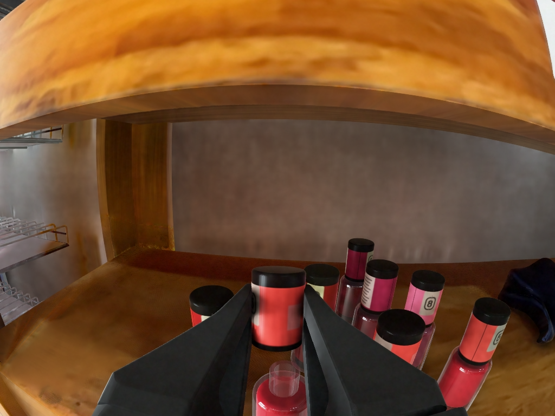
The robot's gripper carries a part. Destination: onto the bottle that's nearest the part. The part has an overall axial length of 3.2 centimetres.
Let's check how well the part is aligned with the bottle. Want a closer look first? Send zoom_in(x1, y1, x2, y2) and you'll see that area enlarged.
zoom_in(170, 226, 360, 416)
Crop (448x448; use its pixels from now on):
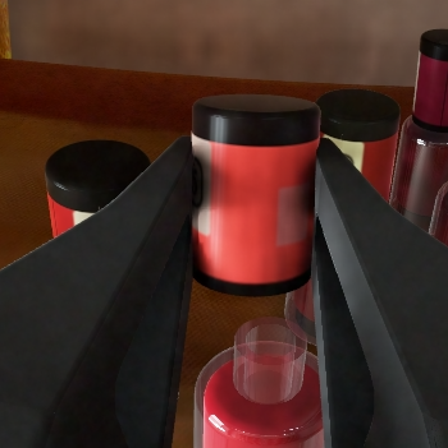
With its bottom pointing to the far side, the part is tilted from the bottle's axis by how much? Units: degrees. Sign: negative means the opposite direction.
-15
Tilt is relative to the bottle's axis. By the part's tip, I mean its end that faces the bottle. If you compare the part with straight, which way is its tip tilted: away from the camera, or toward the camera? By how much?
Toward the camera, 15 degrees
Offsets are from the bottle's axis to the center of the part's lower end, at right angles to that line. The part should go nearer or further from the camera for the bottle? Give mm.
Nearer, 7.8 mm.
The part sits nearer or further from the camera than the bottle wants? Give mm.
Further, 7.8 mm.
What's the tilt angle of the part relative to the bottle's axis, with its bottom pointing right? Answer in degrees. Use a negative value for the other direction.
1
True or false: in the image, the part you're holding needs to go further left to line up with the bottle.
False
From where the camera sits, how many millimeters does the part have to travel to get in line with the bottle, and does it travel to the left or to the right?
4.2 mm, to the right
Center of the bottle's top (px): [270, 340]
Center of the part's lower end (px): [251, 271]
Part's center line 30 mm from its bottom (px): [256, 112]
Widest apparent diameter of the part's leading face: 120 px
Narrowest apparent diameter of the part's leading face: 47 px
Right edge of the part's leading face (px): [311, 273]
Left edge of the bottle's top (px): [234, 338]
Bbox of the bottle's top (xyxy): [234, 316, 307, 365]
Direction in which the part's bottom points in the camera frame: [-0.03, 1.00, -0.07]
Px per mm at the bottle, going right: 5.6
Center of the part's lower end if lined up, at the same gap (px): [273, 299]
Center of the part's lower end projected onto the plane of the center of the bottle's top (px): [249, 311]
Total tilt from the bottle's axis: 15°
